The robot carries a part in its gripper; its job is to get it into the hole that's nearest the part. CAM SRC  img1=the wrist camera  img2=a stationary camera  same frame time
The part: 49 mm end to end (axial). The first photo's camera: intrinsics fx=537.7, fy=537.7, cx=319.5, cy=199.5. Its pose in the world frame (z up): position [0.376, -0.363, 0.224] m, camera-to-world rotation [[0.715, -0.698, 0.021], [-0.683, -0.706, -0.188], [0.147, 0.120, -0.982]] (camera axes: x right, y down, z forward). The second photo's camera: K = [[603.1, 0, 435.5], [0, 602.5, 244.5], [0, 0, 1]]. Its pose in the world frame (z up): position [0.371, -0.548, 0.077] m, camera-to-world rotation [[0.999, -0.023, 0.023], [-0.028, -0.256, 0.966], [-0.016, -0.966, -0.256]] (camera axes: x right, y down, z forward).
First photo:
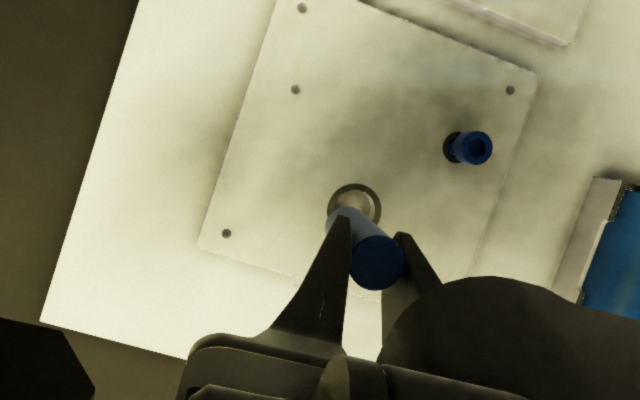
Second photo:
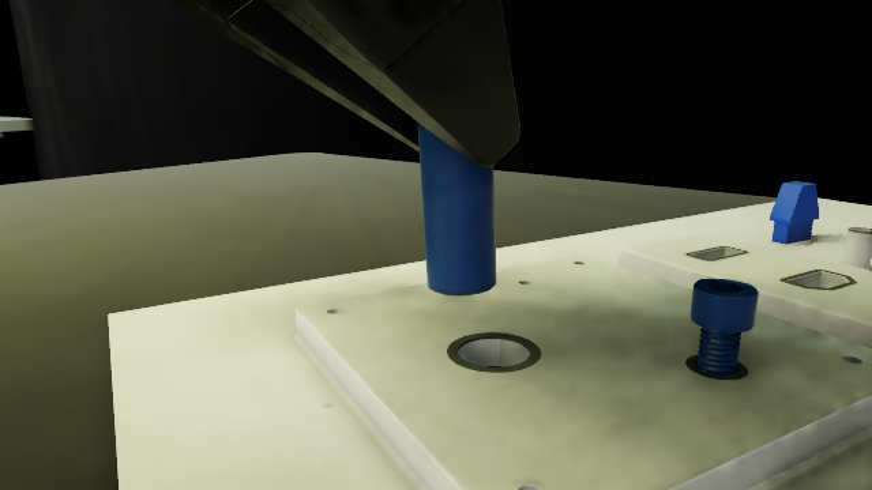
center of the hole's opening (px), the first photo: [354, 211]
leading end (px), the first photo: [346, 227]
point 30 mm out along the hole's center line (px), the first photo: [372, 223]
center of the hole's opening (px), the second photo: [493, 351]
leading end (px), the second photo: [461, 284]
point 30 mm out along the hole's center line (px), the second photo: [494, 228]
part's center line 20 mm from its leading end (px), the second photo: [458, 200]
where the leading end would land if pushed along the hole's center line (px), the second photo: [462, 348]
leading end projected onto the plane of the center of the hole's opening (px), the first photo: [338, 220]
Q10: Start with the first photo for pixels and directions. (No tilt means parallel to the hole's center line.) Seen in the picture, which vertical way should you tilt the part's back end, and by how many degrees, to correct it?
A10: Up, 2°
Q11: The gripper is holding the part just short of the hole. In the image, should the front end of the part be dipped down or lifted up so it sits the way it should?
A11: down
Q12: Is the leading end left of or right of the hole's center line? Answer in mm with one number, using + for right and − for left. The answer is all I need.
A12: -6.6
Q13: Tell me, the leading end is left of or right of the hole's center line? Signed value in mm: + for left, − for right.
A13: 6.6
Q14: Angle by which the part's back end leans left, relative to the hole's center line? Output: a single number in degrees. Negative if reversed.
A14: 1
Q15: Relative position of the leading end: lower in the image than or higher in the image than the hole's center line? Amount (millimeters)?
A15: 3.7 mm lower
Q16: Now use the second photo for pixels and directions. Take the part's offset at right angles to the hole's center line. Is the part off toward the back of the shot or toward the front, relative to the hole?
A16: Toward the back
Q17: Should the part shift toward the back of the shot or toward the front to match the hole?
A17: Toward the front
